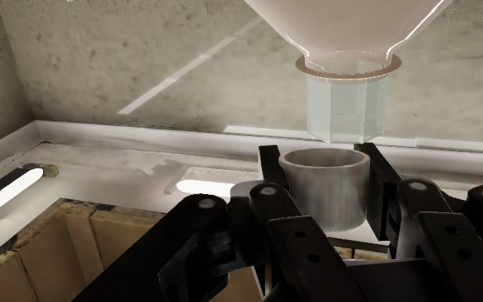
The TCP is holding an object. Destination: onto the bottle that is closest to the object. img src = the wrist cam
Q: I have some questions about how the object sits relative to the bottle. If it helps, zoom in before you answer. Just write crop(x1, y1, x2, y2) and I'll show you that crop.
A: crop(220, 100, 410, 290)
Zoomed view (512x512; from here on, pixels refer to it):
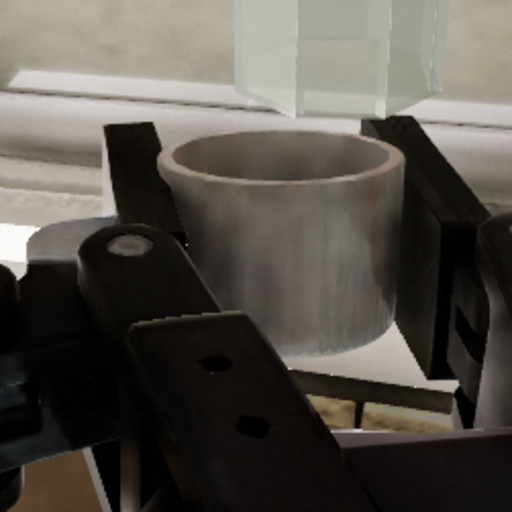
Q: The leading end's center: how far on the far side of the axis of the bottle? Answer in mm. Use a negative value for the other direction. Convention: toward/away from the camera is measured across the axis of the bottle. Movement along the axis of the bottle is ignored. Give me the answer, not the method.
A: -1.8
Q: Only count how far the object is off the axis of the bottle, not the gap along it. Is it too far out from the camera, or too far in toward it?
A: Too far in toward the camera, 1.8 mm.
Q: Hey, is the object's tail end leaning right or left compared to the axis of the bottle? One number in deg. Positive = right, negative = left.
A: 0
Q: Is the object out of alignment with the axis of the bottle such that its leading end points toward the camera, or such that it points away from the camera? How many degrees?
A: 15 degrees away
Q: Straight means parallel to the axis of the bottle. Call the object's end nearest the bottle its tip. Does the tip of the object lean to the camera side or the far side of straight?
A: It leans to the far side, by 15°.
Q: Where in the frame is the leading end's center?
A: (278, 152)
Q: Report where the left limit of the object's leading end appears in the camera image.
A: (157, 149)
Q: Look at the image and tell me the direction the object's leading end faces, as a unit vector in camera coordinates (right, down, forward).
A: [-0.03, -0.97, -0.23]
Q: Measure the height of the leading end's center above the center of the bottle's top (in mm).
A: 10.6
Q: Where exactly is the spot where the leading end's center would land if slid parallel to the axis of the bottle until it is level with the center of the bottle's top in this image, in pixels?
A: (280, 79)
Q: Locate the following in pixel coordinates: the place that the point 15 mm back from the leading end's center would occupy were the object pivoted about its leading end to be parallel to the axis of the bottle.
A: (277, 247)
